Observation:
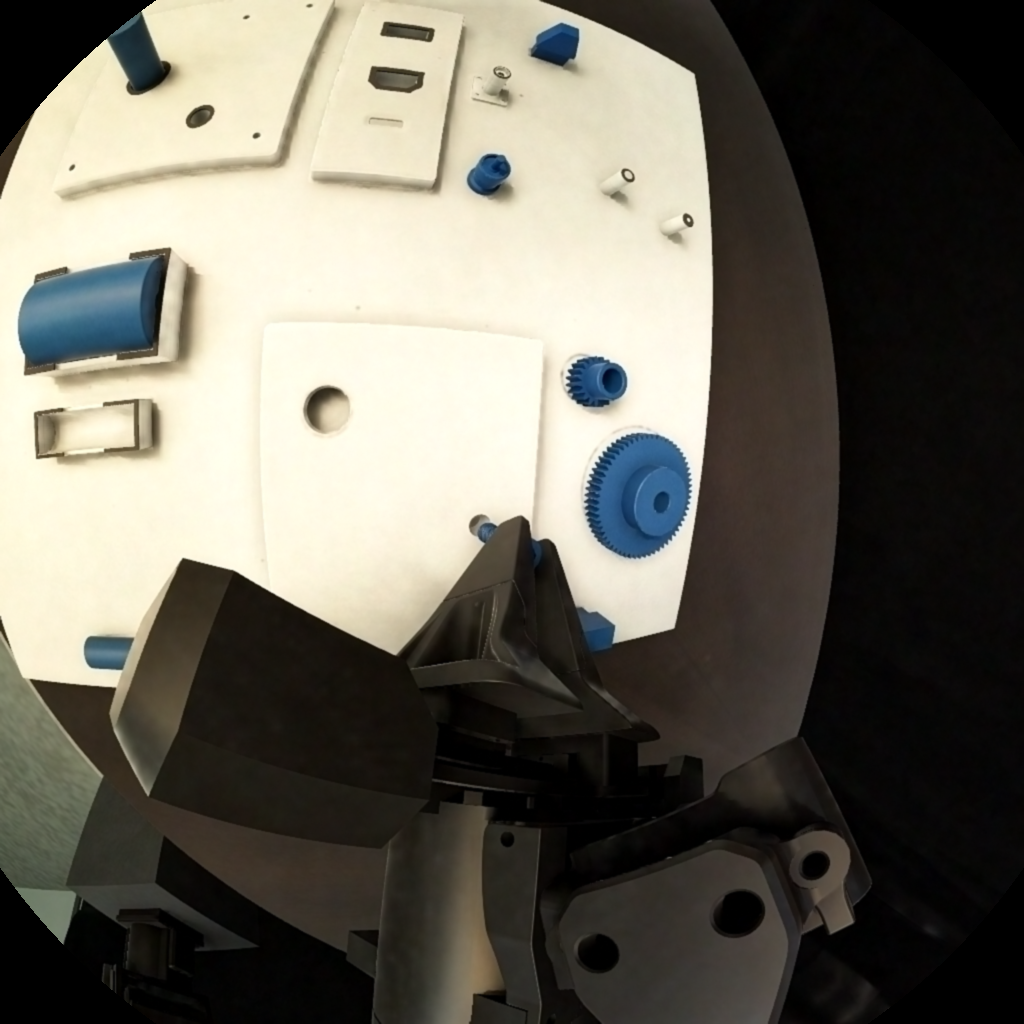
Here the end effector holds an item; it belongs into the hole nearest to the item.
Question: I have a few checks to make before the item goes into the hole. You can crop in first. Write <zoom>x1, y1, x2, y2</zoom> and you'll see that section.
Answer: <zoom>430, 480, 530, 580</zoom>
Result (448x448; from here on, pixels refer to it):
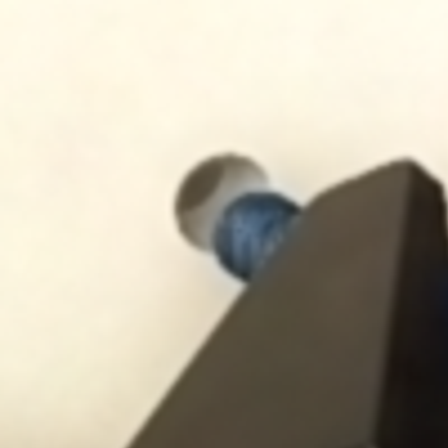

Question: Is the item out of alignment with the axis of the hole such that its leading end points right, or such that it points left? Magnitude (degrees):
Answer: Can't tell exactly from this view: somewhere between 18° left and 9° right. I'd look again from closer, or from another side.

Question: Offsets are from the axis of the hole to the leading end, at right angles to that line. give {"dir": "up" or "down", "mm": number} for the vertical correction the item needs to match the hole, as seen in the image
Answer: {"dir": "up", "mm": 2.5}

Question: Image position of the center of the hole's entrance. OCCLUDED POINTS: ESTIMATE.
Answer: [225, 205]

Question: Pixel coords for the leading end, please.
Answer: [254, 233]

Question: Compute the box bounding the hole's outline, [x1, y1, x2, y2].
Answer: [176, 156, 273, 254]

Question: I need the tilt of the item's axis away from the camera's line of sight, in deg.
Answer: 35°

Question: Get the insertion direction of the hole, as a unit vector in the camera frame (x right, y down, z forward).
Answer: [-0.38, -0.23, 0.90]

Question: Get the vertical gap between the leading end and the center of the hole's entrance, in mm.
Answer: 1.1 mm

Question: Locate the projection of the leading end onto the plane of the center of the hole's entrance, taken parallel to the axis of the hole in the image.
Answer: [249, 229]
